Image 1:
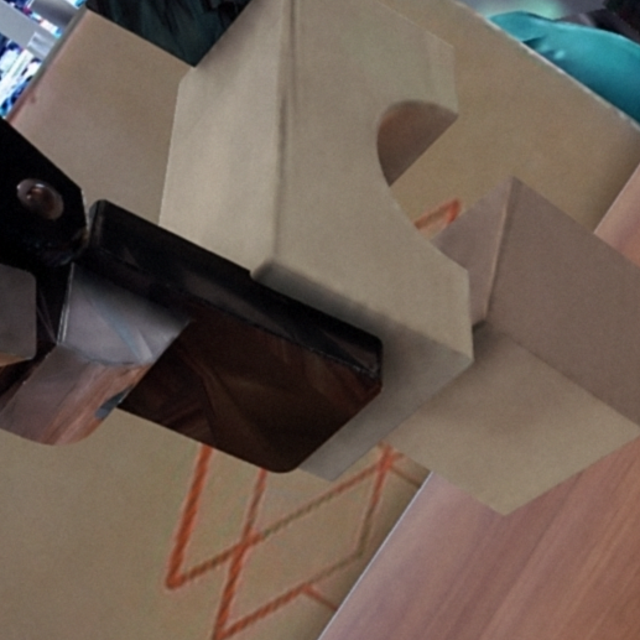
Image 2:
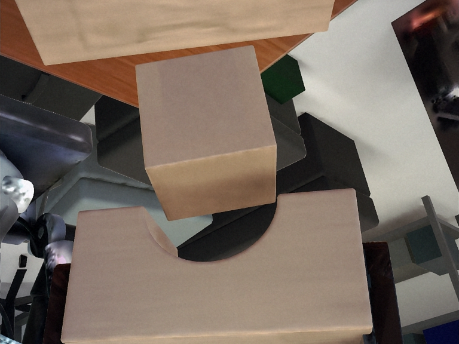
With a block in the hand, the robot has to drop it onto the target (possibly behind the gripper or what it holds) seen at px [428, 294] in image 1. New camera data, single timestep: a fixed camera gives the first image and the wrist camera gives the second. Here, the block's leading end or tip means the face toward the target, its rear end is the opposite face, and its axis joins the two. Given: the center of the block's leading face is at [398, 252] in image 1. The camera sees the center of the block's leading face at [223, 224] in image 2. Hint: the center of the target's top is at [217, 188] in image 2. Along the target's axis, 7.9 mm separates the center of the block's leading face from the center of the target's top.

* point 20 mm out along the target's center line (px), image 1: [312, 217]
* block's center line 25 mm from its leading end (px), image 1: [241, 169]
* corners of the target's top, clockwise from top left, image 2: [142, 168], [278, 145], [277, 204], [167, 223]
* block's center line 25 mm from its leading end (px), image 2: [223, 331]
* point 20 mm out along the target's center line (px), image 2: [230, 268]
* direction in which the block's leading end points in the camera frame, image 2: [-0.01, -0.89, 0.46]
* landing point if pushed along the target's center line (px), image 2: [218, 194]
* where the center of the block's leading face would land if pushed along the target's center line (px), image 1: [443, 282]

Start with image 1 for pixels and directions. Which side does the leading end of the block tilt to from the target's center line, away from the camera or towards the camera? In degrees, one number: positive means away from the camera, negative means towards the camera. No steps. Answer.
7

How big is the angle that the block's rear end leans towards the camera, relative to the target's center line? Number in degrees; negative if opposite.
7

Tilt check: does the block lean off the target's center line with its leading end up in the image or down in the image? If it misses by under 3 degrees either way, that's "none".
up

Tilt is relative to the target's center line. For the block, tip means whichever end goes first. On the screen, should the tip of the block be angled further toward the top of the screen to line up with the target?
No

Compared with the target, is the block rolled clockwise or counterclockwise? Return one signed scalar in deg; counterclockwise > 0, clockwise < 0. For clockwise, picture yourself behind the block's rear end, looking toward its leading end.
7

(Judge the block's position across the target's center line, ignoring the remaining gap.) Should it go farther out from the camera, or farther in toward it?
Farther out from the camera, 2.3 mm.

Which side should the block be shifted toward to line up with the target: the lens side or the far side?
the far side

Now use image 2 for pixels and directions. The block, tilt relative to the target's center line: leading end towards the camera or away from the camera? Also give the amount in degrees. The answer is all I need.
towards, 1 degree

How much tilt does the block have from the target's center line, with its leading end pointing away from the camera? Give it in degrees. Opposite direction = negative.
-1
